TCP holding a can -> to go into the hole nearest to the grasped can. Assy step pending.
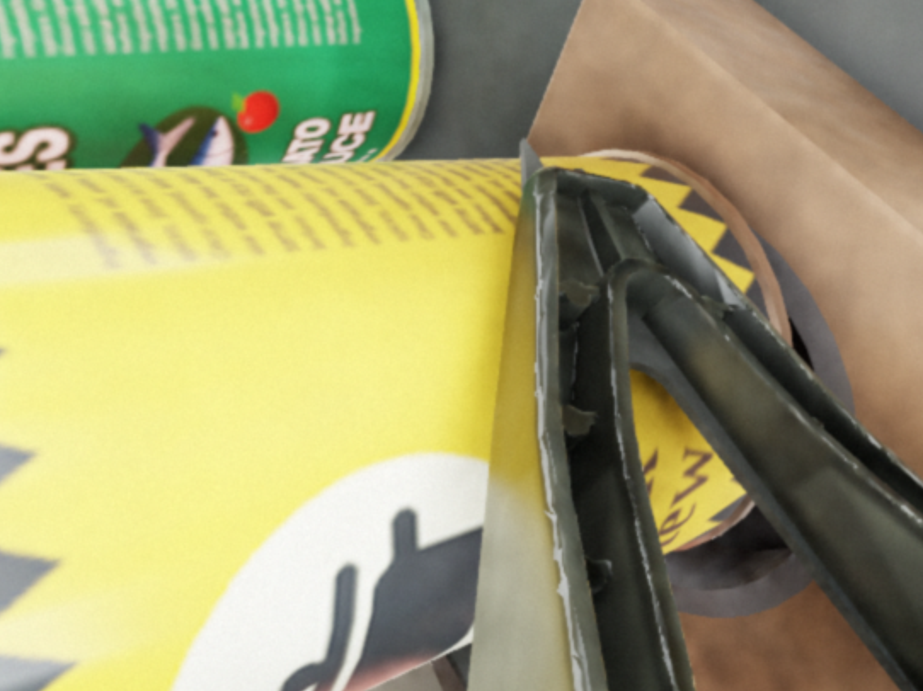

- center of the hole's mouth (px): (654, 408)
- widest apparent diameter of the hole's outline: 393 px
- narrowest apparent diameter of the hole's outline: 286 px
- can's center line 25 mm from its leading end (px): (484, 386)
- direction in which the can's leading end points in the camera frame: [0.67, -0.16, 0.72]
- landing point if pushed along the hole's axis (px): (651, 344)
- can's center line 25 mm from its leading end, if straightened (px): (493, 408)
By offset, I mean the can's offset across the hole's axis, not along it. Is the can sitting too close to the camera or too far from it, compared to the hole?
Too close
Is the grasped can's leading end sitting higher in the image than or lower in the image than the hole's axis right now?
higher
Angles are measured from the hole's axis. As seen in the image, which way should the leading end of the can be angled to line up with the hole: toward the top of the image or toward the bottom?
top
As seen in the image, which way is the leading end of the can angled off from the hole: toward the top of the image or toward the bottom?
bottom
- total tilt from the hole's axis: 6°
